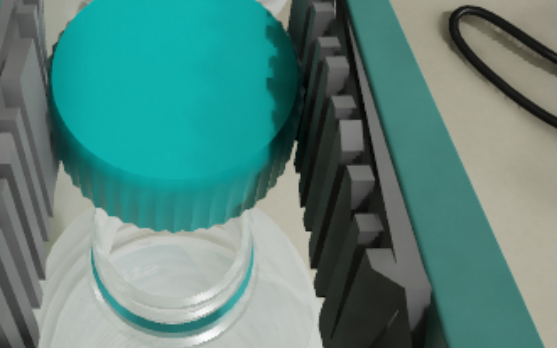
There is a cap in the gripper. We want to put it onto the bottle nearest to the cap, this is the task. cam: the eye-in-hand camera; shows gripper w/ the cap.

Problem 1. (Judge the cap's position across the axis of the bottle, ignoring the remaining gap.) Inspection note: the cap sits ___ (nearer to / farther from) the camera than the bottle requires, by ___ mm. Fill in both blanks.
Farther from, 1.7 mm

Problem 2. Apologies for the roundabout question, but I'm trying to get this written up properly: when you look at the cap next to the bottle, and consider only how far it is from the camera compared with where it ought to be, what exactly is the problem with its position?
It's too far from the camera

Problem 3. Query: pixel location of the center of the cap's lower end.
(174, 118)

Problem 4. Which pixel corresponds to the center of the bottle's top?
(171, 224)

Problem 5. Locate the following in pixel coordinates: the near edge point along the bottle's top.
(172, 308)

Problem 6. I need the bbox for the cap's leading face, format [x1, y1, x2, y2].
[54, 23, 294, 233]

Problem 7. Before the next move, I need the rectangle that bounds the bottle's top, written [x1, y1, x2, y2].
[89, 150, 254, 308]

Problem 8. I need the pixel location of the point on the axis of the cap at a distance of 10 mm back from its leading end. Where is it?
(174, 76)

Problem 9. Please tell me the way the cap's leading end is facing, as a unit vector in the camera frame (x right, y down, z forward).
[0.02, 0.57, 0.82]

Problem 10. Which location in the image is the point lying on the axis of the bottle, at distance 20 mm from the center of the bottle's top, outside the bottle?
(170, 173)

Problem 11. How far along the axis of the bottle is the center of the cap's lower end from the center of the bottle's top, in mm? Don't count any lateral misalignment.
33.3 mm
